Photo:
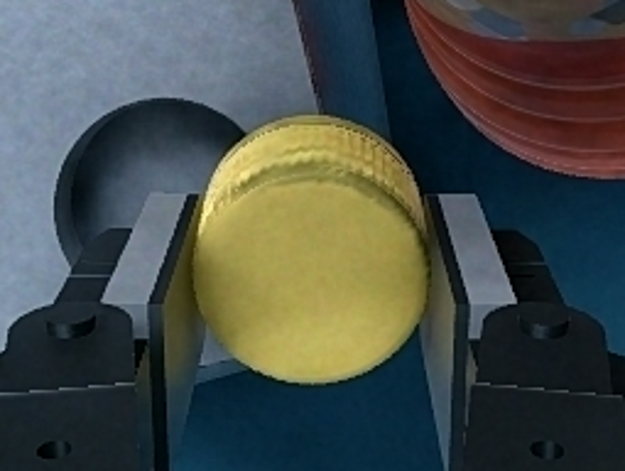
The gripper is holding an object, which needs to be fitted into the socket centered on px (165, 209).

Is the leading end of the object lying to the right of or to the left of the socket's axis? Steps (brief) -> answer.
Leading end at (312, 220), socket at (165, 209)
Gap along the axis ≈ 11.5 mm
Pushed straight in, it lands at (313, 211)
Its miss has a component of 148.7 px to the right
Scale that way ≈ 6.69 px/mm
Offset = 148.7 / 6.69 = 22.2 mm
So: Right
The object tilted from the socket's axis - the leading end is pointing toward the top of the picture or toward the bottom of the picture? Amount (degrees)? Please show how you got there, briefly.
Leading end at (312, 220)
20 mm back along its center line: (312, 280)
If it were straight, that would be at (311, 238)
The difference has a component of 42.4 px toward the bottom of the picture
At about 8.1 px/mm, that's 42.4 / 8.1 = 5.2 mm
Its rear end leans asin(5.2 / 20) = 15° that way, so its leading end points toward the top of the picture
So: Up, 15 degrees
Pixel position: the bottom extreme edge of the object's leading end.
(313, 319)
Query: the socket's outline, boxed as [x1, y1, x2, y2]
[53, 97, 276, 319]
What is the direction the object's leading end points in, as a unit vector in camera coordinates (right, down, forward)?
[-0.01, -0.29, 0.96]
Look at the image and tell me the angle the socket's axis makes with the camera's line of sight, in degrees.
10 degrees
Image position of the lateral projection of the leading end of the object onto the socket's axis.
(153, 217)
